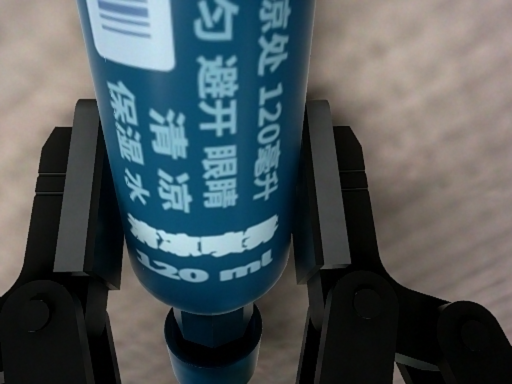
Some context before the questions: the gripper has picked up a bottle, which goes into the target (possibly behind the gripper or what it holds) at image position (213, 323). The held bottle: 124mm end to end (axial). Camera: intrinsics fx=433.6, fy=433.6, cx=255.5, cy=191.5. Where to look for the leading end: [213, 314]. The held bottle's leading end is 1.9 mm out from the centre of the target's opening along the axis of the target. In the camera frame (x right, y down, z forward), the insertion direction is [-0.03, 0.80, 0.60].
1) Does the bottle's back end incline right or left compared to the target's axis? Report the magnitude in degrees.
0°
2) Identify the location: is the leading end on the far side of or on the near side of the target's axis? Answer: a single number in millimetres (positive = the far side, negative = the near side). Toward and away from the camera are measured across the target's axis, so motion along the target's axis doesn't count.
1.7
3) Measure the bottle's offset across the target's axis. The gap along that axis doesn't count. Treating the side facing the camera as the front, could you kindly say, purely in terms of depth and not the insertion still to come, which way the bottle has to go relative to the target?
Toward the front
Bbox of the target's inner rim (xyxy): [172, 290, 254, 360]
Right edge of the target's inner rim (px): [255, 319]
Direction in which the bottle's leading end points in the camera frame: [-0.03, 0.80, 0.60]
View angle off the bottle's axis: 37°
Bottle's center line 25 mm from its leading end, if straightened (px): [211, 251]
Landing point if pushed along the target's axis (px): [214, 318]
